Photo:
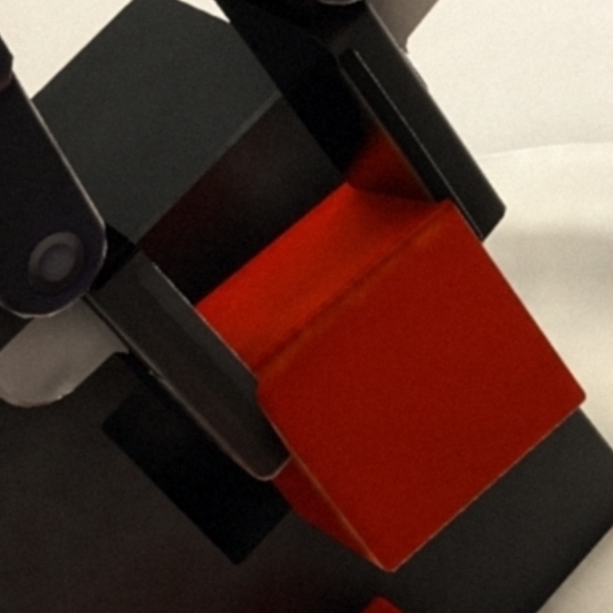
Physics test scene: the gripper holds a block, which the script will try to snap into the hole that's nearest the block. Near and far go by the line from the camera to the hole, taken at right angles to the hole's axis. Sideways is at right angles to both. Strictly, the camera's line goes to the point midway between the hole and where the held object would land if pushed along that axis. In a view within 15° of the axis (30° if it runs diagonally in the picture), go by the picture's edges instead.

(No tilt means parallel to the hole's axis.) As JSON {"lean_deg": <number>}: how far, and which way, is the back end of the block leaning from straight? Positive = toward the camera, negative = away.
{"lean_deg": 15}

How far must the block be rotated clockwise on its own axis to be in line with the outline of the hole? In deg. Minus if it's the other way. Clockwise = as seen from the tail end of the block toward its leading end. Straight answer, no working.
-7

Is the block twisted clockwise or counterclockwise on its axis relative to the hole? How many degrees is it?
clockwise, 7°

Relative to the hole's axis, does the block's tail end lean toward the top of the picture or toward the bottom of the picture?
up

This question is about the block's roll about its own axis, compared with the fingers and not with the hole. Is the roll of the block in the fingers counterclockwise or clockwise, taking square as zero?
clockwise
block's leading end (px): (326, 346)
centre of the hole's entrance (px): (257, 406)
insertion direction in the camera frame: [-0.58, -0.27, 0.77]
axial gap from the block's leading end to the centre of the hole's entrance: 11 mm
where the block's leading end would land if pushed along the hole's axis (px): (276, 315)
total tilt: 15°
